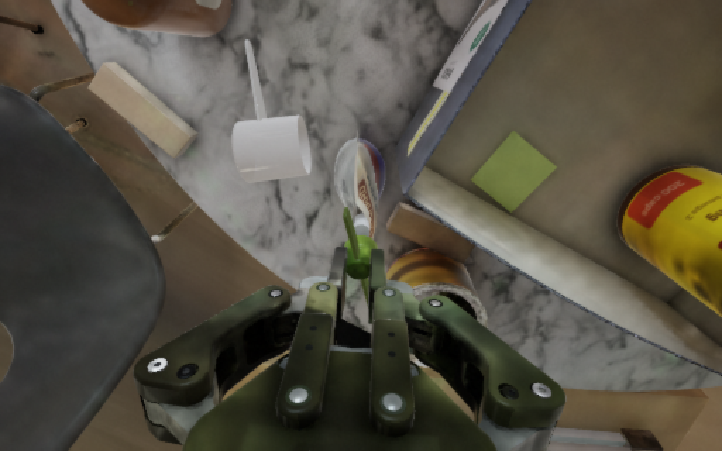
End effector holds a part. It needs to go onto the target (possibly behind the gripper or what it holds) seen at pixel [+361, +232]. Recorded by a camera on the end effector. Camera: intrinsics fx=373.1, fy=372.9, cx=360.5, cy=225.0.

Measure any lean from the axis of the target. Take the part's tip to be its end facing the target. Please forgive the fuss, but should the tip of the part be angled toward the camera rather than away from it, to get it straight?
No

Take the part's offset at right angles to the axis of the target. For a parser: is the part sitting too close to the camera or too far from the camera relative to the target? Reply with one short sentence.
It is too far from the camera.

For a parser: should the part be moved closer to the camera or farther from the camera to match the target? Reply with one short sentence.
It should be moved closer to the camera.
